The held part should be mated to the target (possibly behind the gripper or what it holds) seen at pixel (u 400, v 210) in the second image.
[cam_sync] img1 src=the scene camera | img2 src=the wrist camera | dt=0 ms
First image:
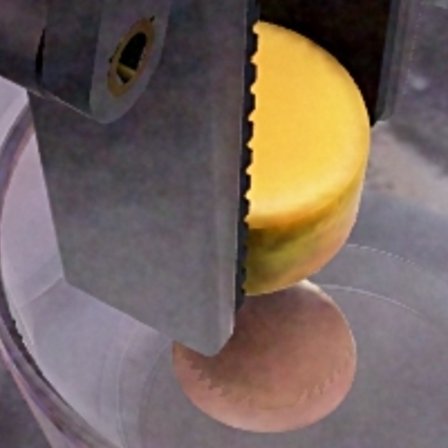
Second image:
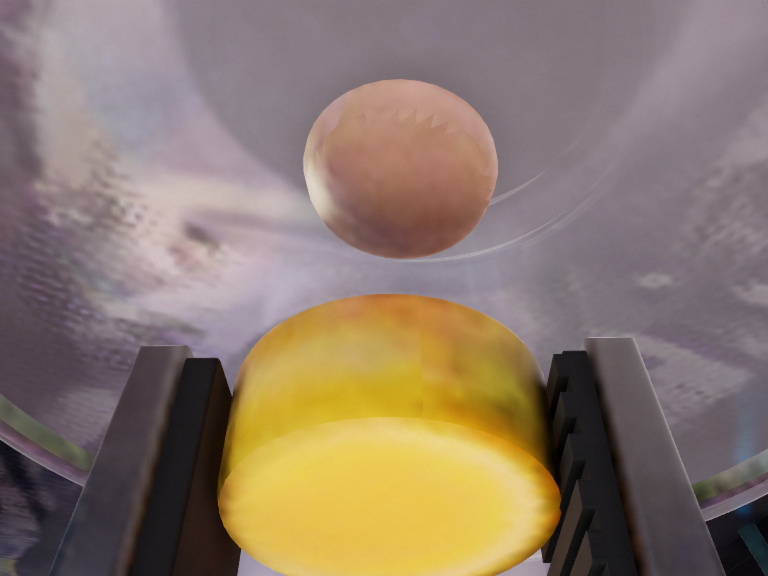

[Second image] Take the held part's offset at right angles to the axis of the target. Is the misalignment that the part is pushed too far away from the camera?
Yes

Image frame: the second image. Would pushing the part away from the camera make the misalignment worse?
Yes

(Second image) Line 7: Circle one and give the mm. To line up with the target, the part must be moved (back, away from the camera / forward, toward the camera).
Forward, toward the camera, 5.7 mm

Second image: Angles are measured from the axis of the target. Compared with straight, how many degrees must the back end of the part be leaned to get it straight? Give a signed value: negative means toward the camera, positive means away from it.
+6.1°

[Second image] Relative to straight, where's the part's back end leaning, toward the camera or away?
It's leaning toward the camera.

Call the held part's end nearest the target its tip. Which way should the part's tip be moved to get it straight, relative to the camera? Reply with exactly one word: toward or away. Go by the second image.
toward
